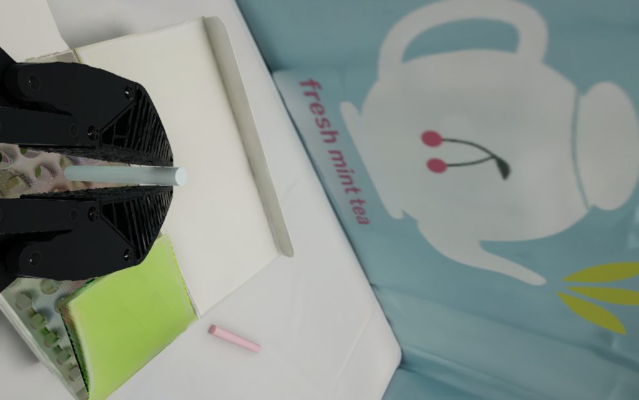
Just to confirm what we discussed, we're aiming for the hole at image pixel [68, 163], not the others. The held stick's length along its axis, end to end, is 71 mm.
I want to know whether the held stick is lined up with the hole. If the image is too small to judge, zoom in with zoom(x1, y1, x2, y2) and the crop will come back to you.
zoom(30, 130, 130, 230)
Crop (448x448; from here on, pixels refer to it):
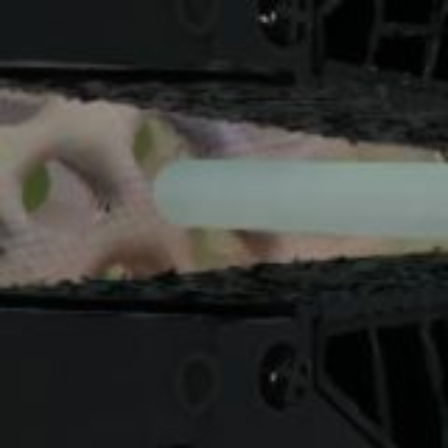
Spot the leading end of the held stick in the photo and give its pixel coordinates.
(180, 193)
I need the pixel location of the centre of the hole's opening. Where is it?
(174, 150)
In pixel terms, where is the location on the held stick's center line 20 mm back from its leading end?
(310, 197)
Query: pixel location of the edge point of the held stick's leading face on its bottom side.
(176, 226)
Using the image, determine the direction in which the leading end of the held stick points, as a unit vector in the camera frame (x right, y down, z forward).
[-0.94, -0.05, 0.34]
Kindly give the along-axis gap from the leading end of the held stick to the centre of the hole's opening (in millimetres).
3.7
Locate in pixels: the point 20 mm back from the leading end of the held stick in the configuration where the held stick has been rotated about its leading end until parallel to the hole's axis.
(252, 209)
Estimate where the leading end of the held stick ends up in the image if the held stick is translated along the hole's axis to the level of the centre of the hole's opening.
(168, 190)
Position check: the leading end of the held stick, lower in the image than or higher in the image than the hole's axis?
Lower
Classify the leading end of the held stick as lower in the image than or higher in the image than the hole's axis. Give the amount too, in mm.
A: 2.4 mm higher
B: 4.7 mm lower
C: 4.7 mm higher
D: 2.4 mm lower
B
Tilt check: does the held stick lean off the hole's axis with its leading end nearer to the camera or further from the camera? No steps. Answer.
Nearer
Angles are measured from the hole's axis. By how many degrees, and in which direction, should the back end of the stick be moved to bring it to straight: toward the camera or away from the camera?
18.0°, toward the camera
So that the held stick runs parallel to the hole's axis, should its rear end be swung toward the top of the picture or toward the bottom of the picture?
Down
